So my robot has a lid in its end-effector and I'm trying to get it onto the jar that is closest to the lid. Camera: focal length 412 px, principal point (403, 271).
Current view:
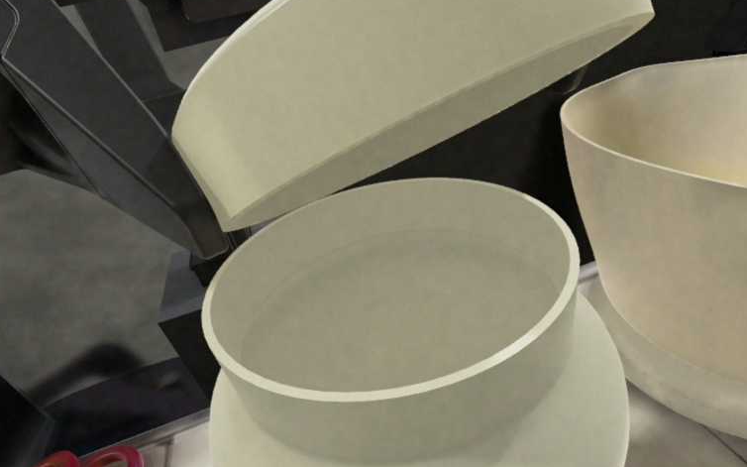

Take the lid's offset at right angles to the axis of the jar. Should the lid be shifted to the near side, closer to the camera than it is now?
Yes
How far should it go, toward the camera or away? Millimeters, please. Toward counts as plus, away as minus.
+7 mm
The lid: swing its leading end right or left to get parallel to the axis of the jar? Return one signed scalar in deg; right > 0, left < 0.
-15
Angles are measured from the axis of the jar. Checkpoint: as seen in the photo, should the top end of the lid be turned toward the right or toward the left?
right
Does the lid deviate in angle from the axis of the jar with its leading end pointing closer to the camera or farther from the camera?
closer
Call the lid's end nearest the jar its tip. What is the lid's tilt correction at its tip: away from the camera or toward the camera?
The tip needs 23° away from the camera.
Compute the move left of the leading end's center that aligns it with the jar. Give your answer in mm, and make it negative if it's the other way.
10
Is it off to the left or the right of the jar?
right
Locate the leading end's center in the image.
(420, 141)
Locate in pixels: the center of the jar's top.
(384, 250)
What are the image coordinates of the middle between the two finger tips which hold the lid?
(443, 138)
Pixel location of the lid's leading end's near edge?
(399, 119)
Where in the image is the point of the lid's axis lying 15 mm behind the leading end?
(386, 62)
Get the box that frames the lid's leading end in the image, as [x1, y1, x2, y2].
[221, 12, 654, 231]
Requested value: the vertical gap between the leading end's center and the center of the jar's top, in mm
18 mm
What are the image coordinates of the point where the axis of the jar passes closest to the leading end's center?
(365, 164)
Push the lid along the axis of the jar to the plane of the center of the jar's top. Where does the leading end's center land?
(431, 225)
